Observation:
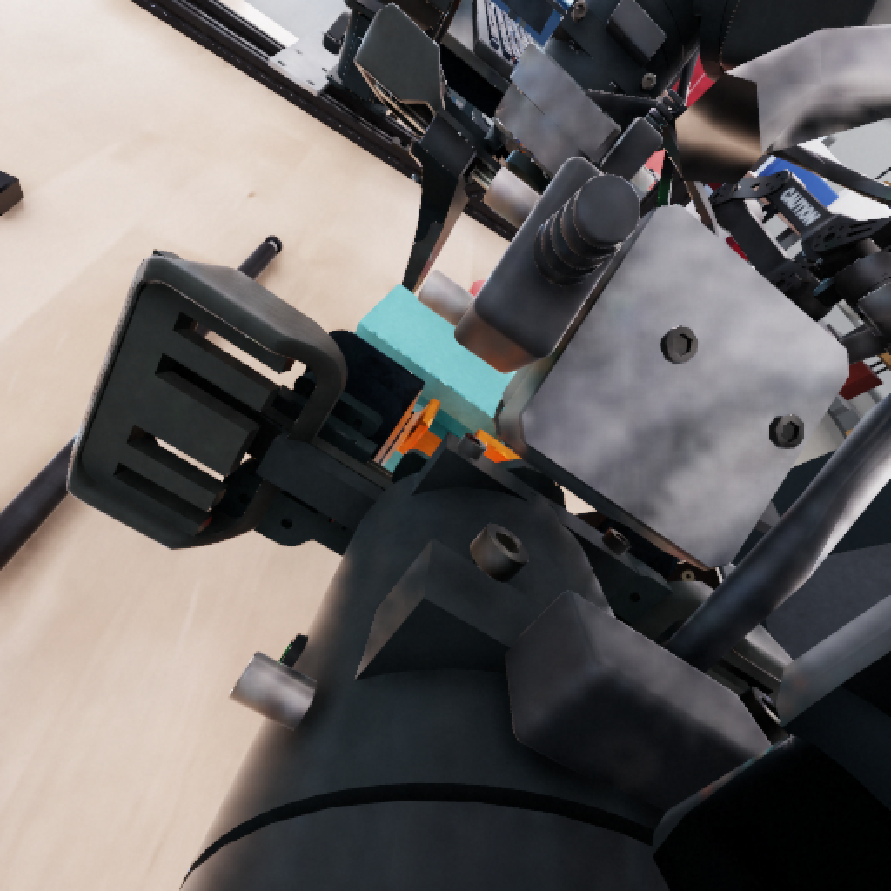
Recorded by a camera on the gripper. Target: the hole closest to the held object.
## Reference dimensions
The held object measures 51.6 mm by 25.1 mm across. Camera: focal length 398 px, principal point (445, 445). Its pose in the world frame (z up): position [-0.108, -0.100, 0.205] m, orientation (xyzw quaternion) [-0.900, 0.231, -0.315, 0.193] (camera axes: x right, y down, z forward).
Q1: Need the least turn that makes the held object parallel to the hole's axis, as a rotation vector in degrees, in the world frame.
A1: [0, 0, 0]

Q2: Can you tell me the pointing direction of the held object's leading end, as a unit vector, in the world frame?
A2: [0.86, 0.52, -0.01]

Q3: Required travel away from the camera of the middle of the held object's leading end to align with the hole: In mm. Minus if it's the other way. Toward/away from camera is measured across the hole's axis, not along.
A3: 7.8

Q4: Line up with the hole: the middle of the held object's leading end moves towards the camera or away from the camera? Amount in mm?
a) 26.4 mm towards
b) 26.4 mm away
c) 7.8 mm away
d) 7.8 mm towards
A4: c

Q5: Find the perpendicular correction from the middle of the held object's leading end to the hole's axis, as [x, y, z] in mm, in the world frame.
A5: [-1.7, 2.9, -9.0]

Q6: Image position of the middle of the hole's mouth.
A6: (453, 443)

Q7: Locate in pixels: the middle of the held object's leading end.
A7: (466, 441)

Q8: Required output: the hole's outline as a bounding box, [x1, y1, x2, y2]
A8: [396, 396, 510, 477]

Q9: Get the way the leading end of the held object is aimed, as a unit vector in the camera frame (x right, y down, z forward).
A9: [0.32, -0.67, 0.67]

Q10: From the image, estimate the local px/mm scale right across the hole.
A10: 2.0

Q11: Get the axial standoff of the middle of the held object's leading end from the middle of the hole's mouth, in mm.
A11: 3.0 mm

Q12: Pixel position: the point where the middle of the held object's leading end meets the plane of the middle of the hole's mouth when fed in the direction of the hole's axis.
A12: (468, 437)
